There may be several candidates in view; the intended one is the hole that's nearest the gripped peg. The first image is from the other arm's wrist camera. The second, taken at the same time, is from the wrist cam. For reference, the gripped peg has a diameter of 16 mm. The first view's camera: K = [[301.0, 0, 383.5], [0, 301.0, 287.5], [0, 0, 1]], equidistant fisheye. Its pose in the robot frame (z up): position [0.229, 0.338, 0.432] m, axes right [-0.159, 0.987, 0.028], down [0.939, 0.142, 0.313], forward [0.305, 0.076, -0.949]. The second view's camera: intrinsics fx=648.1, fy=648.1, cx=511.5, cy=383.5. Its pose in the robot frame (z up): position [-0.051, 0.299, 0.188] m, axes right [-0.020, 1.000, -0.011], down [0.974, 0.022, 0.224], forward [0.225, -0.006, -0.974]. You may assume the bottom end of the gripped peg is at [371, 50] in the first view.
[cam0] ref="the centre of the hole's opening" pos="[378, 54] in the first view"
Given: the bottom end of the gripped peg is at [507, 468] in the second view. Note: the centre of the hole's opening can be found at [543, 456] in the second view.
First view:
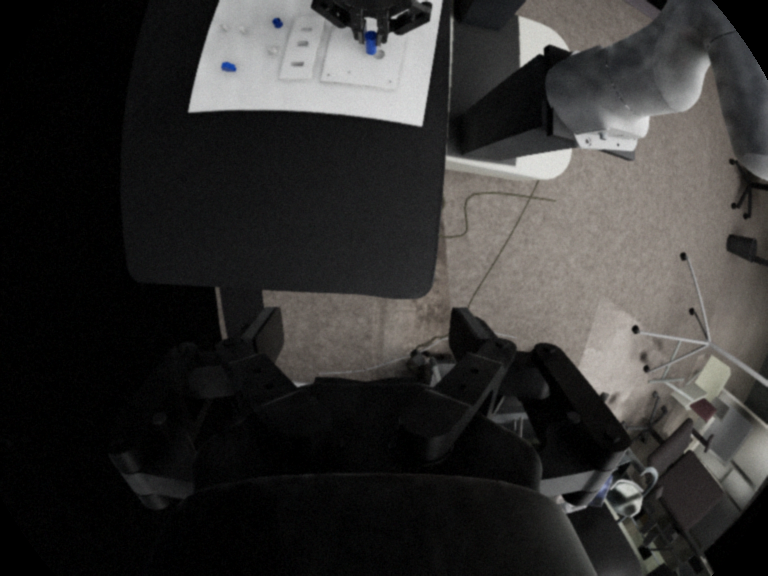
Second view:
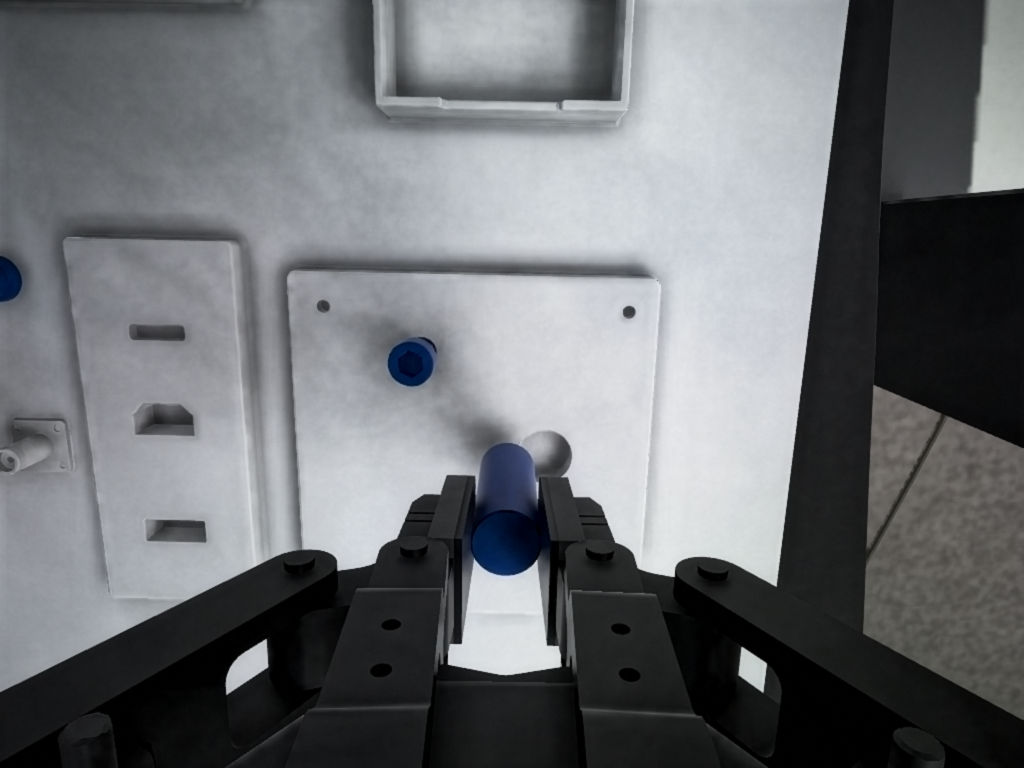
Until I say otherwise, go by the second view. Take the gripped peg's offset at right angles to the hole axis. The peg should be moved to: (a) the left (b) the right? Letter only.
b

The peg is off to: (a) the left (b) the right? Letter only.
a

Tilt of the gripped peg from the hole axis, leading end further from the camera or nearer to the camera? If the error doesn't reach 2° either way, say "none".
none

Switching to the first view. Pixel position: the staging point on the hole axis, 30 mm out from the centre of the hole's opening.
[379, 45]

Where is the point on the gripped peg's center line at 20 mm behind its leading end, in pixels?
[371, 44]

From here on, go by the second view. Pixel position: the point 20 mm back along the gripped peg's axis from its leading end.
[506, 494]

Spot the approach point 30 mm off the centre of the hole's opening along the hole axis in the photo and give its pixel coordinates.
[547, 494]

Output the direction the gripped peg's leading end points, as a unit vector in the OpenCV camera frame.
[0.00, -0.22, 0.98]

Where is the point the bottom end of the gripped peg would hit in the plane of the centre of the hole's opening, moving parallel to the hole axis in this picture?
[507, 457]

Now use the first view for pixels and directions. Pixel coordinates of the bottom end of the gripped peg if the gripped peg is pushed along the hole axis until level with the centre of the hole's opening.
[371, 53]
